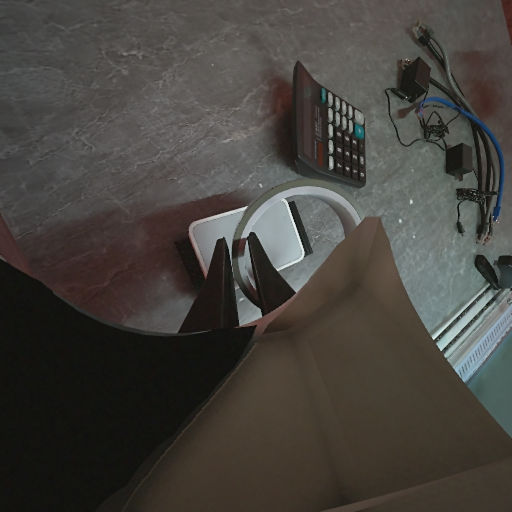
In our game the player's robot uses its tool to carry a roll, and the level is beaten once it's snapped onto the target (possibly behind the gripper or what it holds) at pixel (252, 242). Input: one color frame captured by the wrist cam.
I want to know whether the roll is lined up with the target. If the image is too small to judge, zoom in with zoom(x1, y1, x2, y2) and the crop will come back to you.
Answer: zoom(130, 90, 420, 380)
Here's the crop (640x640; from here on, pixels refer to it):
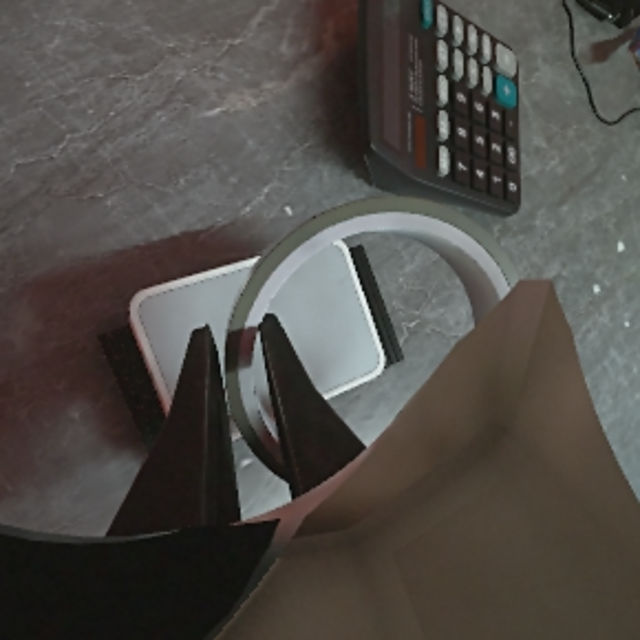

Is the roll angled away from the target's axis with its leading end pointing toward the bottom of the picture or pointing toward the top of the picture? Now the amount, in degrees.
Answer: 15.3° up

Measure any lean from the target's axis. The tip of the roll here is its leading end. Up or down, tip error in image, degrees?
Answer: Up 15.3°

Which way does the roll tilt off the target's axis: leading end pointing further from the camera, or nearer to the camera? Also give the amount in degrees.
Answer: 15.8° further

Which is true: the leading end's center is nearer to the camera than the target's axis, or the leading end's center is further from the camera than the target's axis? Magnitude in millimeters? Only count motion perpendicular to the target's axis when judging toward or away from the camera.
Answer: 13.6 mm further

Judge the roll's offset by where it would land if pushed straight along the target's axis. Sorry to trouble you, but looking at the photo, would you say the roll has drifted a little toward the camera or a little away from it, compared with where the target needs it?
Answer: away

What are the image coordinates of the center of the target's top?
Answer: (271, 337)

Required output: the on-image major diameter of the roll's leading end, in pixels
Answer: 284

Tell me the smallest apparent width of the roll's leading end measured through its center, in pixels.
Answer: 259

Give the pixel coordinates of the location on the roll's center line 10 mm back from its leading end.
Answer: (375, 361)

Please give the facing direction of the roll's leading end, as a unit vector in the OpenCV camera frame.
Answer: [-0.12, -0.28, 0.95]

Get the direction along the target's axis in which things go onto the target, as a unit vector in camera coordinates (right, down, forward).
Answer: [-0.33, 0.04, 0.94]

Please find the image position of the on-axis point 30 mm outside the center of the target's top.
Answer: (297, 328)

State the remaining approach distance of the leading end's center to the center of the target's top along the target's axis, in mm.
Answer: Hard to tell at this size: roughly 38 to 56 mm. A closer look would settle it.

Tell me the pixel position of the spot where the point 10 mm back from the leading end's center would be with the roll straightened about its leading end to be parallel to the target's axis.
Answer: (382, 350)

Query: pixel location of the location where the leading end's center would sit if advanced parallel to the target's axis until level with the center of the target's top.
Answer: (306, 360)
